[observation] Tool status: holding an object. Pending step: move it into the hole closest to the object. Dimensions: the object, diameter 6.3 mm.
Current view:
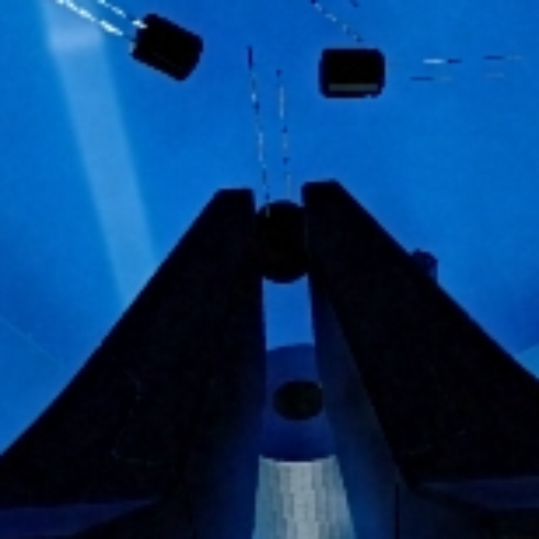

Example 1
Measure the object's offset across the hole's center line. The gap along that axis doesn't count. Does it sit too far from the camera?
No.

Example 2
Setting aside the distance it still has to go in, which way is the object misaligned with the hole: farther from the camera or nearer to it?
Nearer

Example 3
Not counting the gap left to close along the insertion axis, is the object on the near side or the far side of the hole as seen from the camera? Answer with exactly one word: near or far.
near

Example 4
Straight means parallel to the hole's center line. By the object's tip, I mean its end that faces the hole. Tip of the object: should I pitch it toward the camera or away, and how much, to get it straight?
Away, 3°
